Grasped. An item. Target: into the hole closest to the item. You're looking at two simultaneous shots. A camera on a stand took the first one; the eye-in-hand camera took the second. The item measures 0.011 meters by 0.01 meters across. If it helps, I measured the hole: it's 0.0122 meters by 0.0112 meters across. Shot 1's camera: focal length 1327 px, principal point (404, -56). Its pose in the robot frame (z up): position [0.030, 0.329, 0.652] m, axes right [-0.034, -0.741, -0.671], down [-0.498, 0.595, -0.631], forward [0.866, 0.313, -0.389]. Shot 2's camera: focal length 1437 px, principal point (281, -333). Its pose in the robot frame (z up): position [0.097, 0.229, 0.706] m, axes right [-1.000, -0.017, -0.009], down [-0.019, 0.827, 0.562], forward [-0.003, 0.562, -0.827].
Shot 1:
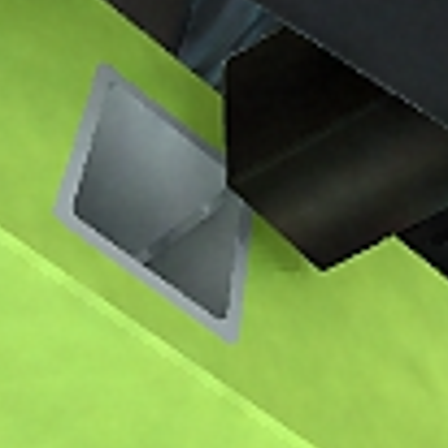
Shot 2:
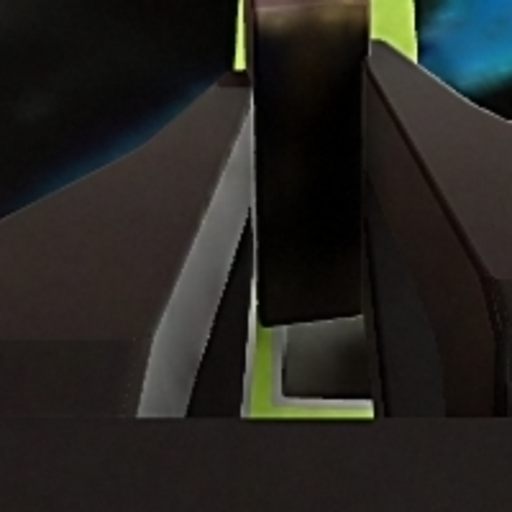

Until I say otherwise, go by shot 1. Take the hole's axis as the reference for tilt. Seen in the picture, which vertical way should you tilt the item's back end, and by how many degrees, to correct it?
Up, 8°

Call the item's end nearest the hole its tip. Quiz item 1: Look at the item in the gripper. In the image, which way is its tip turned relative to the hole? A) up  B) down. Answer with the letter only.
A

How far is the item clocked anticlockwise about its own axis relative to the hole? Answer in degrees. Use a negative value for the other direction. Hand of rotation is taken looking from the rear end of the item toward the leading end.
9

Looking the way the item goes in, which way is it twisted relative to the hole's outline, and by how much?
Counterclockwise, 9°

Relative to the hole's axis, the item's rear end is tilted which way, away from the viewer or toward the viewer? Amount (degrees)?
6° away

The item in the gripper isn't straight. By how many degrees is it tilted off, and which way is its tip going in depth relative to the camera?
6°, tip toward the camera

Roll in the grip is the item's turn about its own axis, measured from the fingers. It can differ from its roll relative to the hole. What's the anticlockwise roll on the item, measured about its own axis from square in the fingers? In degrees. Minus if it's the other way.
8

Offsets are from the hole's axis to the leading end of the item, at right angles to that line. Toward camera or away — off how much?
5 mm away from the camera.
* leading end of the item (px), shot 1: (268, 167)
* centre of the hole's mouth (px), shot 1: (165, 196)
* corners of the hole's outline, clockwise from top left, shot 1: (109, 78), (243, 183), (226, 325), (70, 213)
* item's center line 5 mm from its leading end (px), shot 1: (337, 129)
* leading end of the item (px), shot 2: (306, 286)
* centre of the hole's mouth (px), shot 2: (340, 346)
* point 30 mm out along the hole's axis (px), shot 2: (353, 165)
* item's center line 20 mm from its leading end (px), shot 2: (305, 139)
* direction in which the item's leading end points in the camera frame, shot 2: [0.01, 0.91, 0.41]
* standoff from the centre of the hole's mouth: 4 mm
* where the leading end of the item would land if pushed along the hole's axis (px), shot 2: (305, 305)
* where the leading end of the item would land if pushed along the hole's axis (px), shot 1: (228, 198)
